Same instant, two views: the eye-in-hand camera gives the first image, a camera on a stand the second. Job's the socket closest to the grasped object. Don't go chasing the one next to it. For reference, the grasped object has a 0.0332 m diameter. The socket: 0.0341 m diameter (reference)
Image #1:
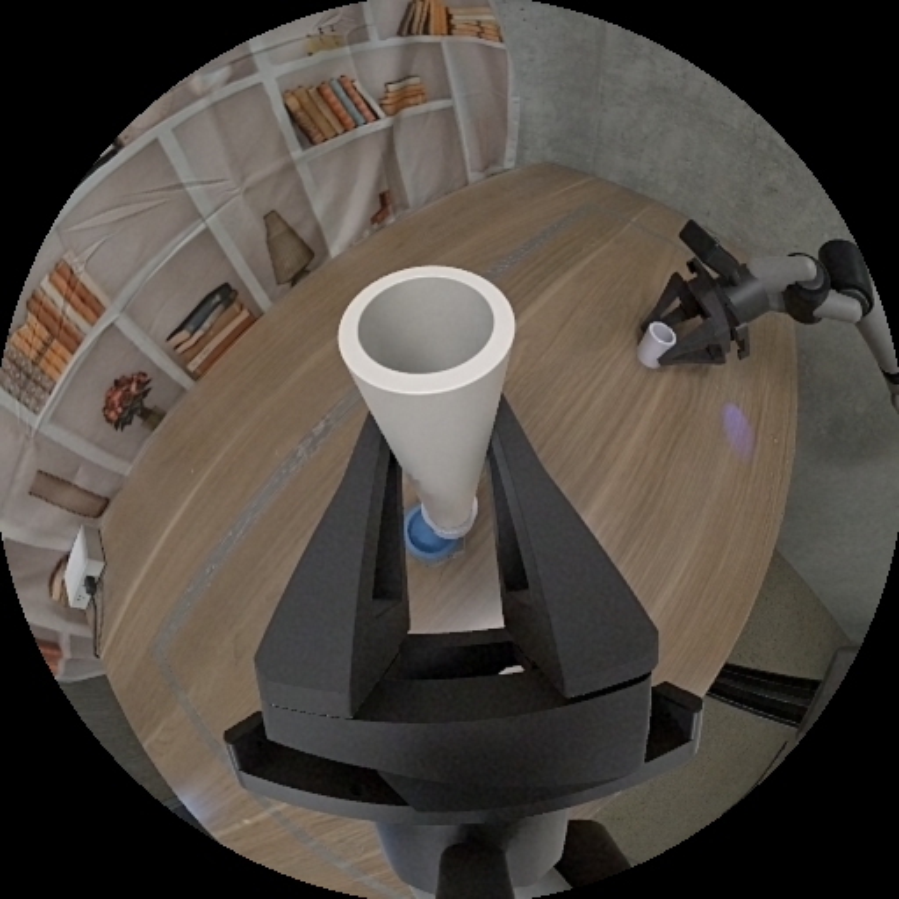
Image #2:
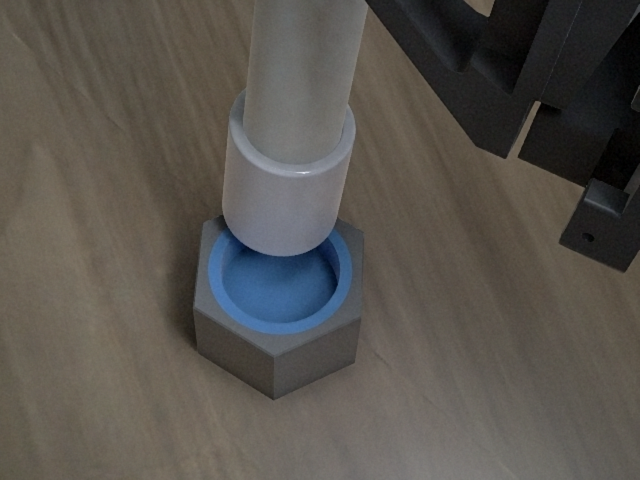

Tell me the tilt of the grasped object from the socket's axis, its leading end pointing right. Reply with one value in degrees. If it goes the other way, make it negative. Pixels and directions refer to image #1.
-4
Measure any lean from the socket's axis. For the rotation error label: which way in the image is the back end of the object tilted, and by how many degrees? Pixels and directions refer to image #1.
Right, 4°
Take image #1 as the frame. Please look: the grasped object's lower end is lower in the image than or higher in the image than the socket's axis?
Higher
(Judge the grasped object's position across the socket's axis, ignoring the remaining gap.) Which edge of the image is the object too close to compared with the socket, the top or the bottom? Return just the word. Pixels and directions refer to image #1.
top
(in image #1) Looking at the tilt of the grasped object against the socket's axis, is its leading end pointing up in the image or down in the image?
Up
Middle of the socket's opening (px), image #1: [430, 529]
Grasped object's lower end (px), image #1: [450, 516]
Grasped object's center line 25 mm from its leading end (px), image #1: [450, 510]
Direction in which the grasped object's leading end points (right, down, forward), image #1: [0.02, 0.35, 0.94]
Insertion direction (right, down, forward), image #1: [0.10, 0.38, 0.92]
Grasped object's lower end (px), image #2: [279, 208]
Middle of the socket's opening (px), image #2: [280, 268]
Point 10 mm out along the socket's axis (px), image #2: [280, 252]
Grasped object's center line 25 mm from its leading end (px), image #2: [287, 159]
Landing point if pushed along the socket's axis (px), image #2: [279, 214]
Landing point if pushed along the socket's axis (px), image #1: [451, 517]
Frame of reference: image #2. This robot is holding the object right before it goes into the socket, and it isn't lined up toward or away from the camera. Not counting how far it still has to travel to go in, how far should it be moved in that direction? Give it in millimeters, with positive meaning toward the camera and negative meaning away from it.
+17.6 mm
